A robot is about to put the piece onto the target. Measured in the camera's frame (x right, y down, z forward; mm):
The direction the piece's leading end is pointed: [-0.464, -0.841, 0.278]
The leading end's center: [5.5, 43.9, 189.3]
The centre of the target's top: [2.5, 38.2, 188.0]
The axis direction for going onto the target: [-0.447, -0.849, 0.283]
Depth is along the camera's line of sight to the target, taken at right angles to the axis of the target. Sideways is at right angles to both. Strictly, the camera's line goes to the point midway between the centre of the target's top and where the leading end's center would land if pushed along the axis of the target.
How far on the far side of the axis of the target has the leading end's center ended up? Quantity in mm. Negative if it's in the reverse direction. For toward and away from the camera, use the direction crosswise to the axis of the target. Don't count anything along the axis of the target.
3.0
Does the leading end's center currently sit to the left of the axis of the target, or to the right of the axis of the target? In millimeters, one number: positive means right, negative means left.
0.3
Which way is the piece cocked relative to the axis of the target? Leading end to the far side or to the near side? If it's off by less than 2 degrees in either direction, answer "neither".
neither
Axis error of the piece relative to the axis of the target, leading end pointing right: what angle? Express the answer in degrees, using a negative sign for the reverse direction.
-1.1
